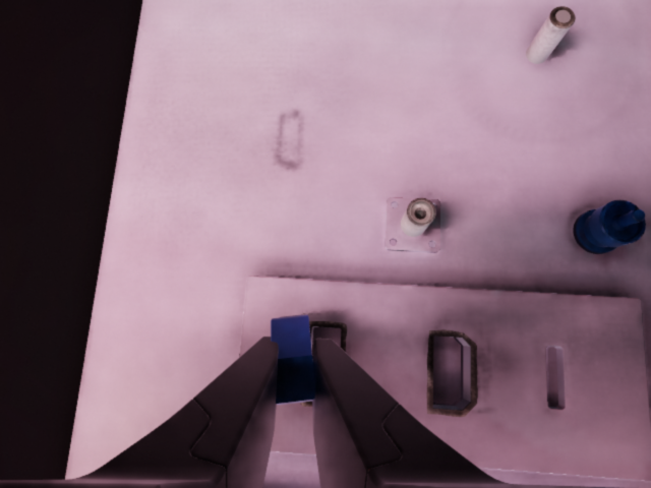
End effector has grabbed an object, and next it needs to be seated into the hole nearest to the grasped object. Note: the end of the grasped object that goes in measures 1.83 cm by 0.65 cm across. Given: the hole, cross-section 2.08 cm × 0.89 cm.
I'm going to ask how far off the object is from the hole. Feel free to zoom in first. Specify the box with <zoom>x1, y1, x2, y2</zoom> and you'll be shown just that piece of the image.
<zoom>200, 240, 410, 450</zoom>
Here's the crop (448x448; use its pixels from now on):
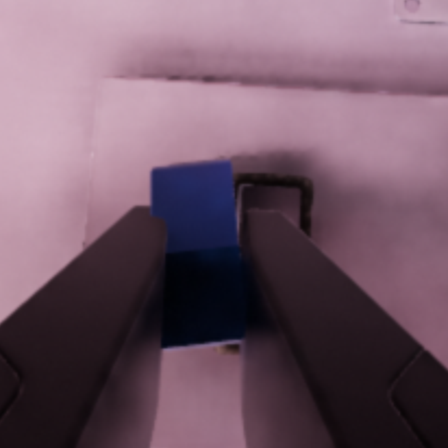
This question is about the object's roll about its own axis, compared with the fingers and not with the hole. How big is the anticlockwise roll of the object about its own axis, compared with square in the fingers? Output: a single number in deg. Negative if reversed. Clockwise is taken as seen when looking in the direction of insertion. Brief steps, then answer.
Across its leading end, its midline runs from [175, 234] to [225, 228]
Square in the fingers, that would run from [174, 230] to [225, 232]
So it's rolled about 8° anticlockwise
=> 8
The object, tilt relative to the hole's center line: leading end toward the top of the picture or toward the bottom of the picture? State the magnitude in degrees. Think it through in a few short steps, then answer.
Leading end at [200, 231]
20 mm back along its center line: [199, 278]
If it were straight, that would be at [180, 236]
The difference has a component of 41.6 px toward the bottom of the picture
At about 9.52 px/mm, that's 41.6 / 9.52 = 4.4 mm
Its tail end leans asin(4.4 / 20) = 13° that way, so its leading end points toward the top of the picture
=> up, 13 deg
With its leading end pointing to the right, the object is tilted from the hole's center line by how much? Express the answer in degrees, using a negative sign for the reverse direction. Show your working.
Leading end at [200, 231]
20 mm back along its center line: [199, 278]
If it were straight, that would be at [180, 236]
The difference has a component of 18.9 px to the right
At about 9.24 px/mm, that's 18.9 / 9.24 = 2.0 mm
Its tail end leans asin(2.0 / 20) = 6° that way, so its leading end points to the left
=> -6
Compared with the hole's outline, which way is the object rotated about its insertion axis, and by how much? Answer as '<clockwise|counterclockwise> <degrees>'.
counterclockwise 9
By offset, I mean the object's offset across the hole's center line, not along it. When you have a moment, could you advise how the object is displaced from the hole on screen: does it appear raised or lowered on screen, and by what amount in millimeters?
Raised, 4.4 mm
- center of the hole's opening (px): [265, 262]
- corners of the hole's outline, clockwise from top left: [238, 183], [302, 187], [293, 345], [227, 340]
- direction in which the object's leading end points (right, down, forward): [-0.07, -0.02, 1.00]
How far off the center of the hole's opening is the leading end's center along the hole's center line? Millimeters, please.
Unclear from nearly end-on: probably 0 to 12 mm. A side view would help.
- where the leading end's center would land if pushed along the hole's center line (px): [206, 229]
